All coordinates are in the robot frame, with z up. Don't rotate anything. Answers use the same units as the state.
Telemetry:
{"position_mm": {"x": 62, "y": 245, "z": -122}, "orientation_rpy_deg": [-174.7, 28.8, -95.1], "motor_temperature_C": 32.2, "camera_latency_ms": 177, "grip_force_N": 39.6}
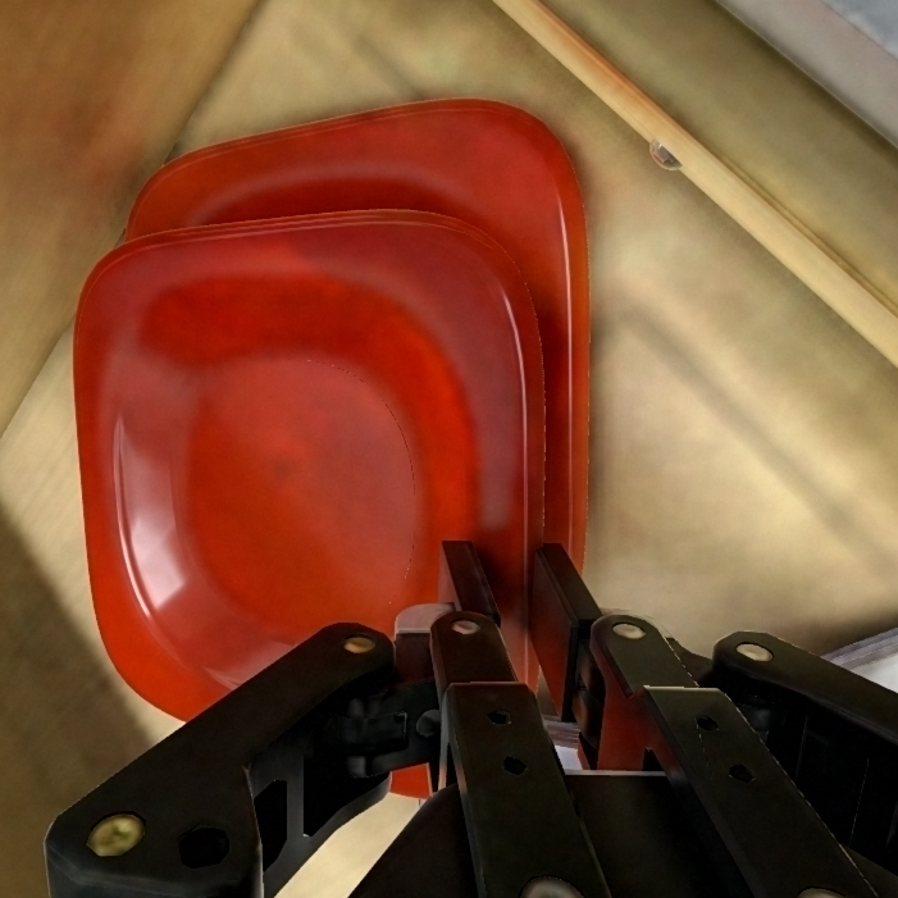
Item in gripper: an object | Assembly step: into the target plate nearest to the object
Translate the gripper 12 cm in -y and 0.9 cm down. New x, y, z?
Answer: {"x": 62, "y": 125, "z": -131}

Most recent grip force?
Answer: 39.6 N
